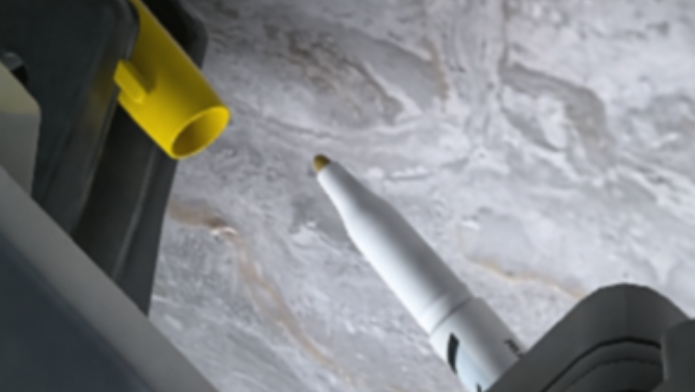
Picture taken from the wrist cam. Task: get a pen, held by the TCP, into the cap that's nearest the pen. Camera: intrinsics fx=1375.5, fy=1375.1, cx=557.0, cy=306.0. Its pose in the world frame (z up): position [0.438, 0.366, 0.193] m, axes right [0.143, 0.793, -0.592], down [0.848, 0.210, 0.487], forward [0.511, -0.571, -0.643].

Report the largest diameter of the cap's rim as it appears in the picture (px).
66

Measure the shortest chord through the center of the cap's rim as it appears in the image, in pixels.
27

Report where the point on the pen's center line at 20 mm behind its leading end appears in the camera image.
(401, 256)

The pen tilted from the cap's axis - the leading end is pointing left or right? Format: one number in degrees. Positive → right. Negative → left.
+1

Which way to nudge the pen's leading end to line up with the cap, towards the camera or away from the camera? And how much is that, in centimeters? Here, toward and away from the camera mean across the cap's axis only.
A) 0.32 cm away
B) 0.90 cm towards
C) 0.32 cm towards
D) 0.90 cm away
C

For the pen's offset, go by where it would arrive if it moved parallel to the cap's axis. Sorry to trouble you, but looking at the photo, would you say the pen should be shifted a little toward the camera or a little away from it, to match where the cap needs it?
toward

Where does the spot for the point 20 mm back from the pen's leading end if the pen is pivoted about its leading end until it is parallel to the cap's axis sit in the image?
(402, 255)

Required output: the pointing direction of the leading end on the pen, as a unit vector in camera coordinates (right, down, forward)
[-0.65, -0.74, 0.17]

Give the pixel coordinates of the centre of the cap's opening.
(200, 132)

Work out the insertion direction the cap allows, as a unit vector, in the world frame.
[-0.64, -0.77, -0.07]

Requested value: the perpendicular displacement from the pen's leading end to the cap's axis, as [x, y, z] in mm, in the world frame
[2.1, -2.7, 10.4]

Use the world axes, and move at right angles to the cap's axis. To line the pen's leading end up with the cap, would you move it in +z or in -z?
+z

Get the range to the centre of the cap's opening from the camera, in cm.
20.8 cm

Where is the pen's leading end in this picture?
(315, 156)

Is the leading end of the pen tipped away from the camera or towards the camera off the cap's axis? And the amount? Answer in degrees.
1° away

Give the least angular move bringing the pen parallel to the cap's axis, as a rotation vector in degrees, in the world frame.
[-1, 1, 0]

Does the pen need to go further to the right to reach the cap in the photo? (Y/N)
N

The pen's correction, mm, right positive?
-10.5 mm

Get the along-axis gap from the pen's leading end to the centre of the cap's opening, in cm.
1.29
